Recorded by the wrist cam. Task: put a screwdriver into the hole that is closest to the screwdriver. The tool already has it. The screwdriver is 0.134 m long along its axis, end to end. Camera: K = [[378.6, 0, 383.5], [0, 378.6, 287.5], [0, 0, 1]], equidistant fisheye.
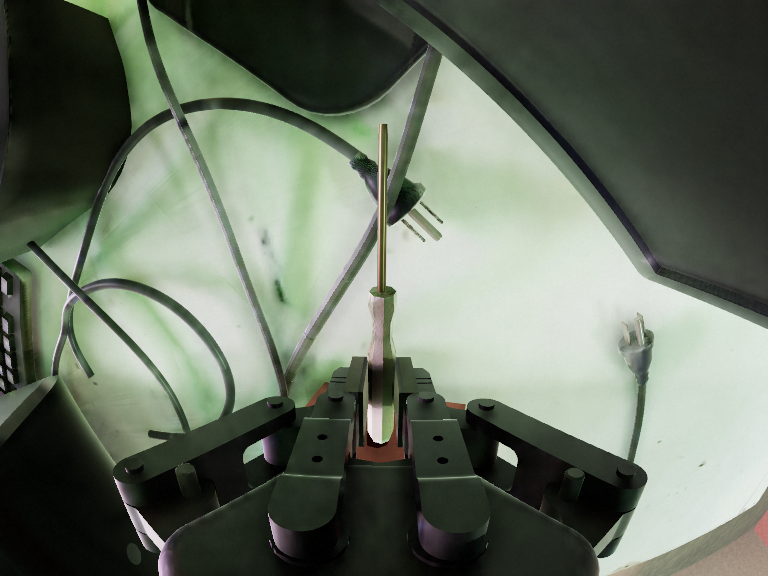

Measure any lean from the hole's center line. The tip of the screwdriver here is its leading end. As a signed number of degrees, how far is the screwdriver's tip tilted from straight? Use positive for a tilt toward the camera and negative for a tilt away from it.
-8°
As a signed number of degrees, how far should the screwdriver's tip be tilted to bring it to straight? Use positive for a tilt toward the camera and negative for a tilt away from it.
+8°
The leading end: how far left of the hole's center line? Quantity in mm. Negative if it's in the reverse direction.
-1.9
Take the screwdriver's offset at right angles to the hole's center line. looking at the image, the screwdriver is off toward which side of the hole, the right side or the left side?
the right side
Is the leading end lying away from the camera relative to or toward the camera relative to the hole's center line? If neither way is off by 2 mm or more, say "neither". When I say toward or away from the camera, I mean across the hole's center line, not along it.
toward
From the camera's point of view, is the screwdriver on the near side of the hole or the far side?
The near side.
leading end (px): (380, 435)
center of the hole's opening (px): (376, 438)
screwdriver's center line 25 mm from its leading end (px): (380, 396)
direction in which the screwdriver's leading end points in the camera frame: [-0.01, 0.90, 0.43]
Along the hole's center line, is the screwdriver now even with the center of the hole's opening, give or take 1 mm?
no
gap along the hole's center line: 8.3 mm
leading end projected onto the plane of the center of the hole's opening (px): (380, 447)
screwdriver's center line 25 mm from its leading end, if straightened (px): (380, 392)
